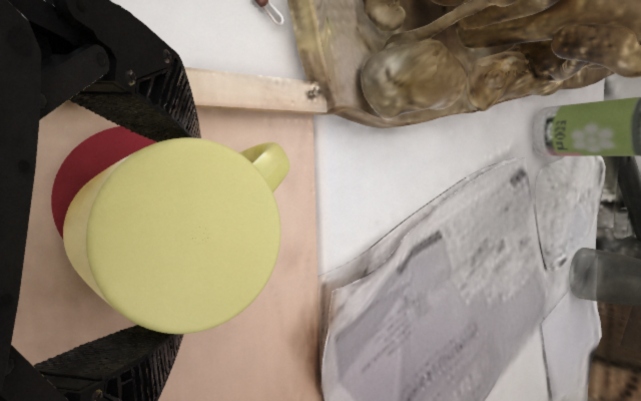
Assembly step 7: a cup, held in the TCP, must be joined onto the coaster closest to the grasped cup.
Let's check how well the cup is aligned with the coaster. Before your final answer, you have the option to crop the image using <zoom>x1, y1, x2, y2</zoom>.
<zoom>0, 50, 340, 390</zoom>
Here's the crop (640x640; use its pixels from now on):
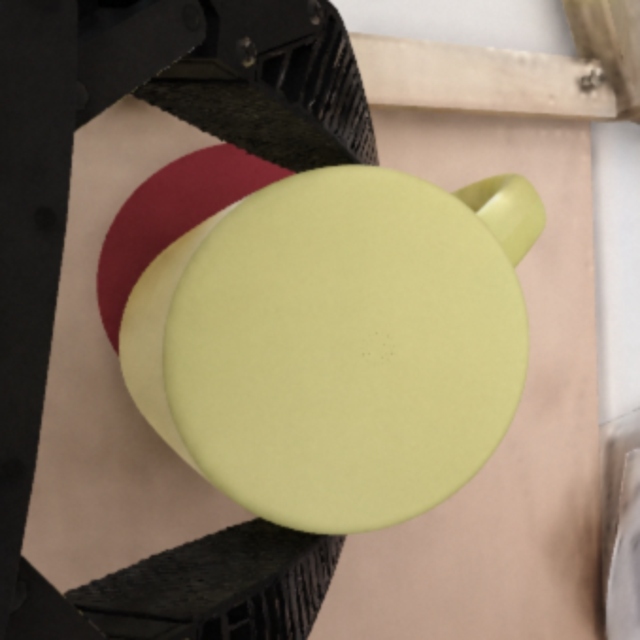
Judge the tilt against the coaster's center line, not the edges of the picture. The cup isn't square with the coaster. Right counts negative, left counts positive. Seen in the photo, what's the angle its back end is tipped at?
-2°
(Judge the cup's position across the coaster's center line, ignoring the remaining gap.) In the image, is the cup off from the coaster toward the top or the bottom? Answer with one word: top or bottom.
bottom
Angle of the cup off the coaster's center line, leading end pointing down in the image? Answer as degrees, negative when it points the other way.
6
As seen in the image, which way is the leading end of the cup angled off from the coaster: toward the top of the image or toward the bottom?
bottom
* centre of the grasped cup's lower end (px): [266, 338]
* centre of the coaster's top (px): [268, 284]
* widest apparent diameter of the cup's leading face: 269 px
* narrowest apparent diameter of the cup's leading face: 246 px
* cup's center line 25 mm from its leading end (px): [288, 341]
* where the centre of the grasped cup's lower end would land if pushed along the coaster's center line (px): [261, 335]
